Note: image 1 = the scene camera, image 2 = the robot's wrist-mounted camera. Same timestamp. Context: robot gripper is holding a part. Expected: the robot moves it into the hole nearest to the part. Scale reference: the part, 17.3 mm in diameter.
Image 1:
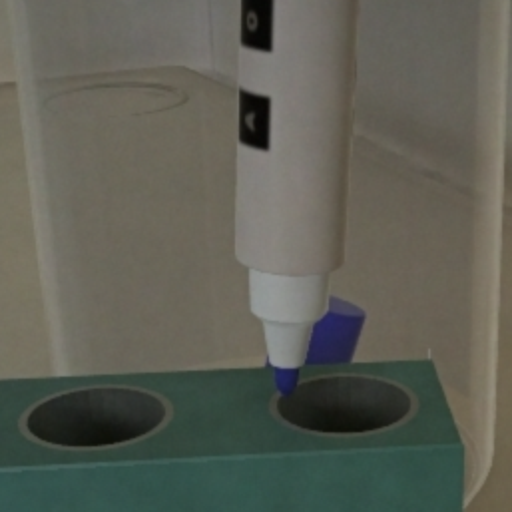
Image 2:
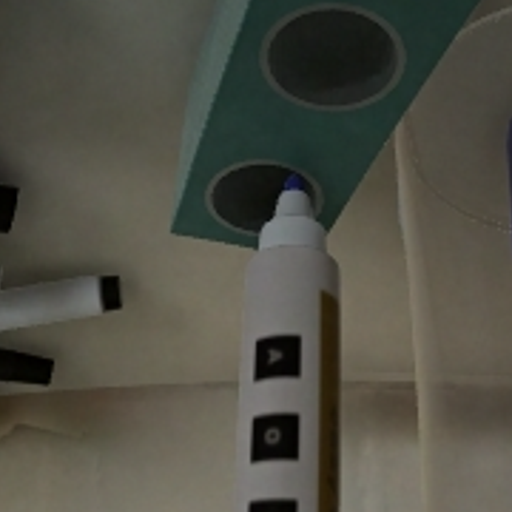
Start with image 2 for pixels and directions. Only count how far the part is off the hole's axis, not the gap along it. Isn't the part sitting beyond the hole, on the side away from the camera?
No

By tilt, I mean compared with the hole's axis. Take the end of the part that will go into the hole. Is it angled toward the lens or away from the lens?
Toward the lens

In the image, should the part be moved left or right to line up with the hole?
Left

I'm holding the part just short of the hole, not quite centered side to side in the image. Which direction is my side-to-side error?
Rightward.
